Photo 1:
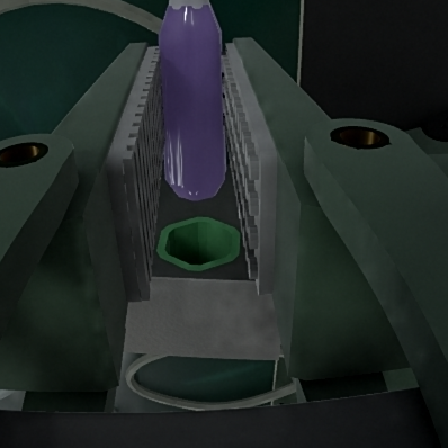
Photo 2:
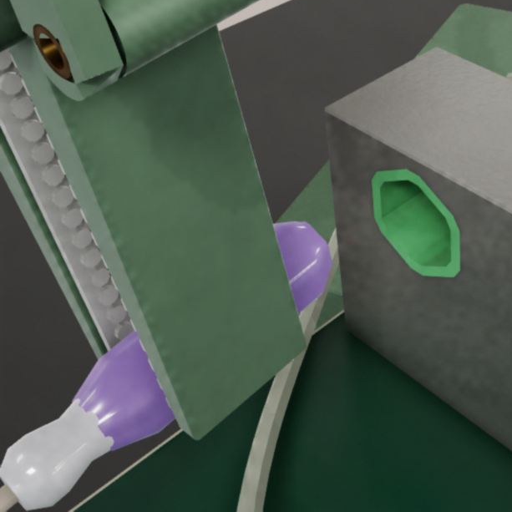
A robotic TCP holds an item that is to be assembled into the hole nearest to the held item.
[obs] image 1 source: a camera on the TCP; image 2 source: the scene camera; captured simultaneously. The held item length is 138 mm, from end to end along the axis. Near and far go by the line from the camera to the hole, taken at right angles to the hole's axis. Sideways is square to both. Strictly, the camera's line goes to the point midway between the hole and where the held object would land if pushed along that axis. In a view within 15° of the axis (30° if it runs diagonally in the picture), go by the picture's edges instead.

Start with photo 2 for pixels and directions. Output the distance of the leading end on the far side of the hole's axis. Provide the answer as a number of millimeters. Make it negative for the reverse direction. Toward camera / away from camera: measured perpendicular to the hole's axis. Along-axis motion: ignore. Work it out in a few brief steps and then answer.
Photo 2: leading end at [312, 242], hole at [414, 223]
Photo 1: leading end at [197, 191], hole at [199, 242]
Let g be the gap along the axis, d the offset away from photo 2's camera, and s the offset downward in photo 2
s ≈ -8.0 mm
In photo 2 it looks 17.5 mm out along the axis: 0.84 g + 0.54 d + 0.01 s = 17.5
In photo 1 it looks 0.0 mm across the axis (right is positive): 0.76 d - 0.65 s = 0.0
Solving: g = 25.3 mm, d = -6.8 mm
=> -6.8
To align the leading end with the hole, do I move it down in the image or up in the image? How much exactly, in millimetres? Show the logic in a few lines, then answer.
Leading end at [312, 242], hole at [414, 223]
Gap along the axis ≈ 25.2 mm
Pushed straight in, it lands at [408, 180]
Its miss has a component of 39.5 px up in the image
Scale that way ≈ 4.96 px/mm
Offset = 39.5 / 4.96 = 8.0 mm
=> Down, 8.0 mm
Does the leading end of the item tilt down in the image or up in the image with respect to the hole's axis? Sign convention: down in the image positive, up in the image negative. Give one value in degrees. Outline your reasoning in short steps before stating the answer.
Leading end at [312, 242]
50 mm back along its center line: [80, 435]
If it were straight, that would be at [64, 403]
The difference has a component of 35.0 px down in the image
At about 6.49 px/mm, that's 35.0 / 6.49 = 5.4 mm
Its tail end leans asin(5.4 / 50) = 6° that way, so its leading end points up in the image
=> -6
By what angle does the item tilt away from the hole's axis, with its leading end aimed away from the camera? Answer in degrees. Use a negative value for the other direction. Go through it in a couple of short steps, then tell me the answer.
If it were straight, the item would be seen about 63° from end-on
It's seen about 68° from end-on
Its tail end leans 68 - 63 = 5° away from the camera, so its leading end points towards the camera
=> -5
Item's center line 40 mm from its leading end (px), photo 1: [190, 37]
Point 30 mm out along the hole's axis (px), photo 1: [195, 156]
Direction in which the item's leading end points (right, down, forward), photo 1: [0.02, 0.90, 0.43]
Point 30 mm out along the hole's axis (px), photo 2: [302, 301]
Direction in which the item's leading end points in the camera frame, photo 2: [0.66, -0.51, 0.55]
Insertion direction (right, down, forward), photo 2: [0.69, -0.40, 0.61]
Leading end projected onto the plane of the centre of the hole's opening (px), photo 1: [199, 264]
